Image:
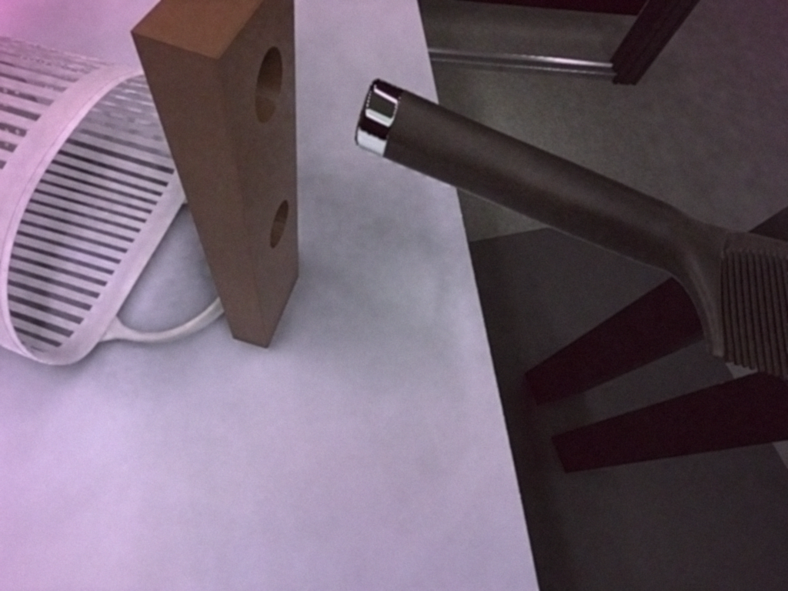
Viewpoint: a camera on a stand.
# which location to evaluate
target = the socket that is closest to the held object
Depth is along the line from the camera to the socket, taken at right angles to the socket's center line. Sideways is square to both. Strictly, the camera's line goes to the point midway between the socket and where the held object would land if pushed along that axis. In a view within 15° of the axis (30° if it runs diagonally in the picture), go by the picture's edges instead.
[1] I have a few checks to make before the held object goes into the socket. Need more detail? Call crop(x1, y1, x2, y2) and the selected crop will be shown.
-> crop(220, 0, 660, 440)
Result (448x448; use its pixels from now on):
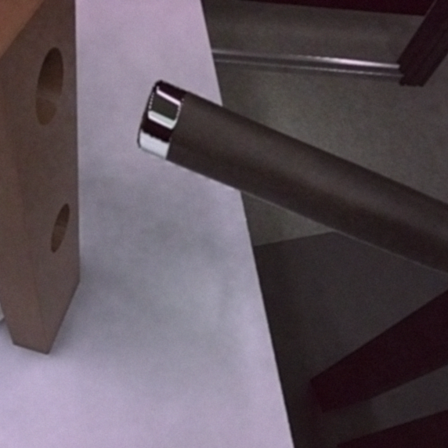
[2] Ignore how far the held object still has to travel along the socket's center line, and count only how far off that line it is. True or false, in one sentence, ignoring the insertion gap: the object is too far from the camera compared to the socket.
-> False, it is not too far from the camera.
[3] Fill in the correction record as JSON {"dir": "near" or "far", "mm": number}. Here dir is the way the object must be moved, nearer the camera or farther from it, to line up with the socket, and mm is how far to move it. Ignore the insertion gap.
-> {"dir": "far", "mm": 2}
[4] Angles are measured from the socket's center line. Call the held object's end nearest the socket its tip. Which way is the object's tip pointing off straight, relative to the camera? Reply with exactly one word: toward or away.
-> toward
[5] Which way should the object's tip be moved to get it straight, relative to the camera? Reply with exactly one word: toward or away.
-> away
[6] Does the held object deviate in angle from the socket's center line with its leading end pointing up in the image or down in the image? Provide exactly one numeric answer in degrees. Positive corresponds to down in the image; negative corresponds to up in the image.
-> -3
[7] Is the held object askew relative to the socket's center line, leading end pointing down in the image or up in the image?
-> Up
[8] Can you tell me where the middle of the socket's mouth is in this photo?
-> (50, 87)
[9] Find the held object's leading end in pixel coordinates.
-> (145, 113)
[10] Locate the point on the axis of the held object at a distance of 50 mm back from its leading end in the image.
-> (312, 178)
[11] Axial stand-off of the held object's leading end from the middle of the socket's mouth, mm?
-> 27 mm
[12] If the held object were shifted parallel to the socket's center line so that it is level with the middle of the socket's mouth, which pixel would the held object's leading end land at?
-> (48, 82)
